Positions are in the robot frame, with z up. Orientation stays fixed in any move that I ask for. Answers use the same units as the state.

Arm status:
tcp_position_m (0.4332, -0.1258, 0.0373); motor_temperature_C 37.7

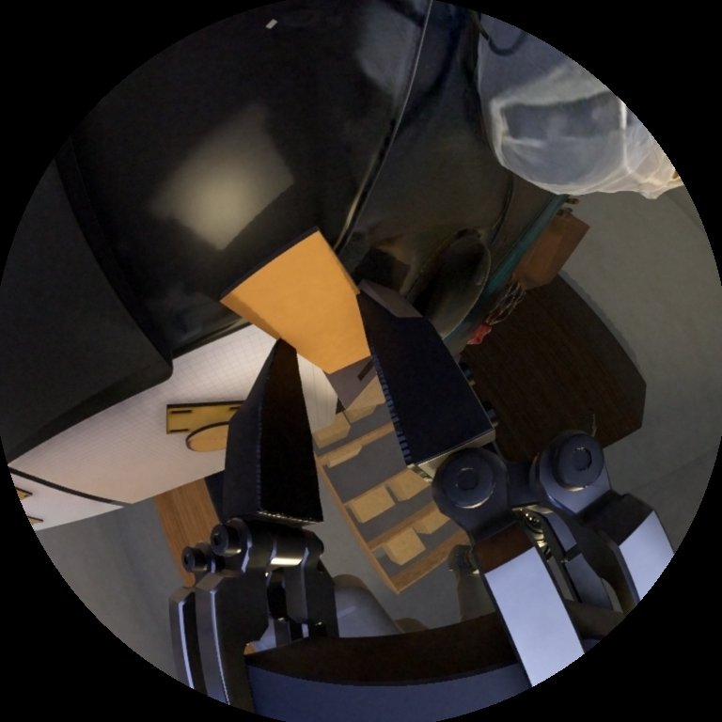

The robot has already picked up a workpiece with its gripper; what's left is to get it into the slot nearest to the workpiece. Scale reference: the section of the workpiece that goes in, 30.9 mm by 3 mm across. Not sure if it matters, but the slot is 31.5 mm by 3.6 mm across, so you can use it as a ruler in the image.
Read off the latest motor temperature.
37.7 C
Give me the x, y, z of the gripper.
(0.4332, -0.1258, 0.0373)
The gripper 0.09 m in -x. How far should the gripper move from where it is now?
(-0.0900, 0.0000, 0.0000)
